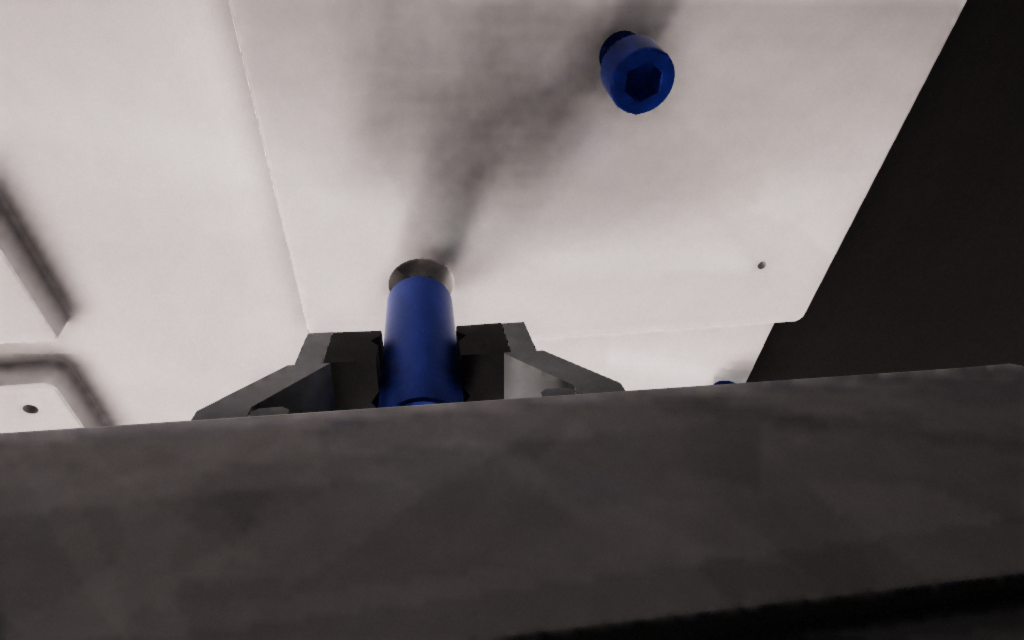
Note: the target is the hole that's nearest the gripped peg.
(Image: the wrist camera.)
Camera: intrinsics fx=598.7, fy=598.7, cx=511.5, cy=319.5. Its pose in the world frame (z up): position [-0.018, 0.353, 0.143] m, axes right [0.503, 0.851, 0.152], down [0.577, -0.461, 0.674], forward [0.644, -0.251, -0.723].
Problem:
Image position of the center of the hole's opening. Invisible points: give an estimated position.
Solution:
(421, 284)
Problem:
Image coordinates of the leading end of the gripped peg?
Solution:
(419, 304)
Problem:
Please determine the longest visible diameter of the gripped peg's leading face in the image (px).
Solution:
65
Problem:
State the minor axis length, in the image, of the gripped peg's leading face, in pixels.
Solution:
56
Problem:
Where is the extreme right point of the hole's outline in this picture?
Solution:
(454, 283)
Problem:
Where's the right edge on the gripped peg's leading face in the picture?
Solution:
(452, 302)
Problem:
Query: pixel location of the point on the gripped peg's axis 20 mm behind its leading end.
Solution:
(420, 347)
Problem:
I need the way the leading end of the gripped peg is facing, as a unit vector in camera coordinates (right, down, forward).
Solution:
[-0.14, -0.50, 0.85]
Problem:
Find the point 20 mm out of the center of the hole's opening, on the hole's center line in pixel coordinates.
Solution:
(425, 337)
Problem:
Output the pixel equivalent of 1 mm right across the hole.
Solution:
3.9
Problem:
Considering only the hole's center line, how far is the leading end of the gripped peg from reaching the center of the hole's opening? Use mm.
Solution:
9 mm
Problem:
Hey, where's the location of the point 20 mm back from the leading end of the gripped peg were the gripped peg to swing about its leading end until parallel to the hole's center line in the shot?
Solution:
(423, 362)
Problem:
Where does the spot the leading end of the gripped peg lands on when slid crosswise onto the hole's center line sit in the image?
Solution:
(423, 308)
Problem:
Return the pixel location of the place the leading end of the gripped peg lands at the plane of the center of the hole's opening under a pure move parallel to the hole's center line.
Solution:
(418, 280)
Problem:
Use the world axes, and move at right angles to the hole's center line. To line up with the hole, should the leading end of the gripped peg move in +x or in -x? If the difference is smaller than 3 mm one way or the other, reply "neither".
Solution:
neither
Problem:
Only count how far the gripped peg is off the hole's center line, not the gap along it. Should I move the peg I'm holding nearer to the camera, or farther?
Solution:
I should move it farther.
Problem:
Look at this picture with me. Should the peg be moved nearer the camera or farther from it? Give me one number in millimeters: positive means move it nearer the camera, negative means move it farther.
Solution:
-2 mm
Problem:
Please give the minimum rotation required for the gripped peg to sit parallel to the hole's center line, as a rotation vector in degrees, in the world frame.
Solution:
[6, 11, 0]
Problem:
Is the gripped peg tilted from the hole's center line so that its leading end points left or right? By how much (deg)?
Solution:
1.1° right
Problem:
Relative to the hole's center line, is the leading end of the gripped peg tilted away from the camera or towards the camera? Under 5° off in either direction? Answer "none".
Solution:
away
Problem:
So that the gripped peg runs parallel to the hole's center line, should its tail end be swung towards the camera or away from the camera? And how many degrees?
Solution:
12.5° away
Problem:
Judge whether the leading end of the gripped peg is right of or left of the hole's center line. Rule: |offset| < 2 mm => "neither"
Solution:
neither
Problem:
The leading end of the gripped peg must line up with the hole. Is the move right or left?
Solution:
right
